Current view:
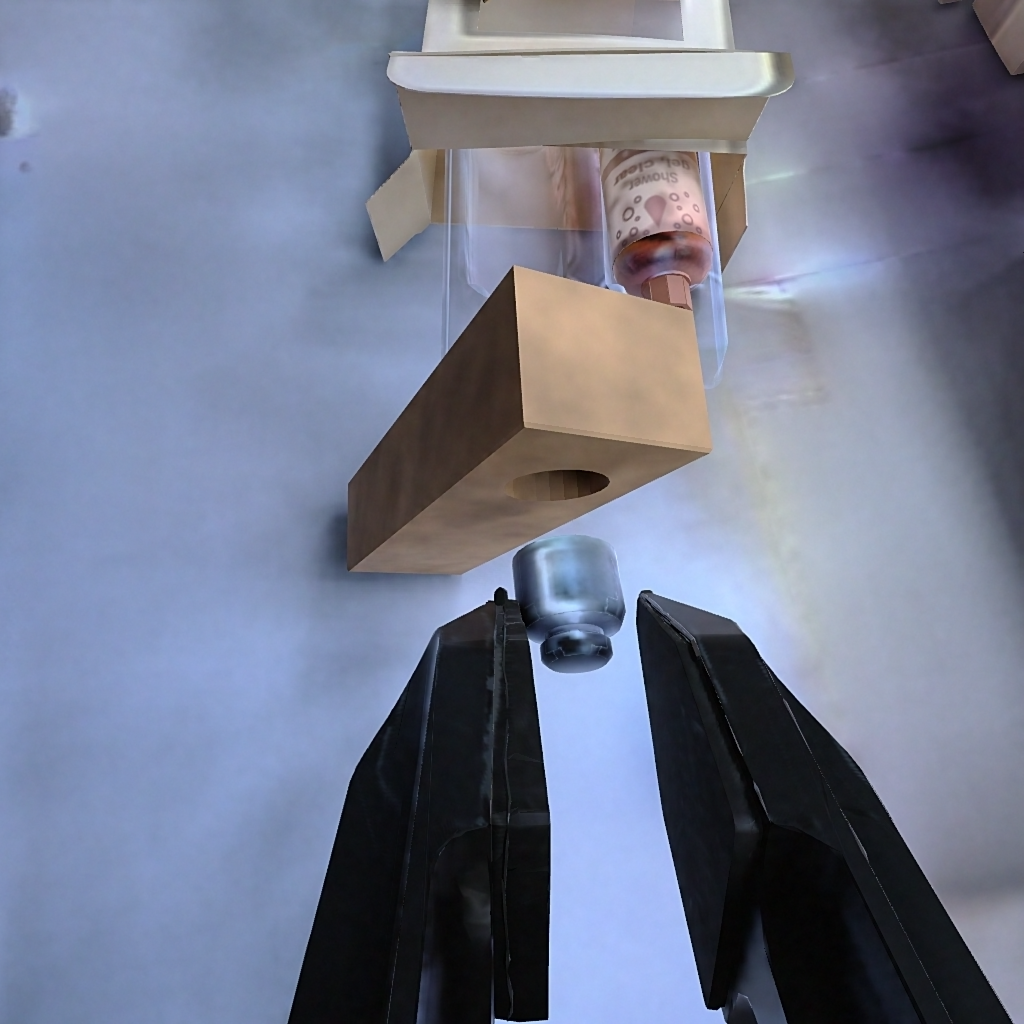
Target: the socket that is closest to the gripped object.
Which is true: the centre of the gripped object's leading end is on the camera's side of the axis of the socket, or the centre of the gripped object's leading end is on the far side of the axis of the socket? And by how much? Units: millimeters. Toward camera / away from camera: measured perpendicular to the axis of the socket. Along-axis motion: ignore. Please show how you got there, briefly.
Leading end at [563, 559], socket at [556, 486]
Gap along the axis ≈ 12.1 mm
Pushed straight in, it lands at [558, 490]
Its miss has a component of 4.0 px away from the camera
Scale that way ≈ 1.73 px/mm
Offset = 4.0 / 1.73 = 2.3 mm
=> far side, 2.3 mm
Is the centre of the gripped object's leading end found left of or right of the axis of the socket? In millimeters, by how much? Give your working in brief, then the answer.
Leading end at [563, 559], socket at [556, 486]
Gap along the axis ≈ 12.1 mm
Pushed straight in, it lands at [558, 490]
Its miss has a component of 2.0 px right
Scale that way ≈ 5.86 px/mm
Offset = 2.0 / 5.86 = 0.3 mm
=> right, 0.3 mm
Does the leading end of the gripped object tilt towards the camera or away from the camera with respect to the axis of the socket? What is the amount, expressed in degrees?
away, 17°
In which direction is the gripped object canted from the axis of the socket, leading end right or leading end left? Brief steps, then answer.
Leading end at [563, 559]
10 mm back along its center line: [571, 614]
If it were straight, that would be at [568, 619]
The difference has a component of 2.8 px right
At about 6.19 px/mm, that's 2.8 / 6.19 = 0.5 mm
Its back end leans asin(0.5 / 10) = 3° that way, so its leading end points left
=> left
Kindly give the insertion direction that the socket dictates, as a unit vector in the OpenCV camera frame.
[-0.06, -0.96, 0.27]
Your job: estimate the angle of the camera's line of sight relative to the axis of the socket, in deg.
73°
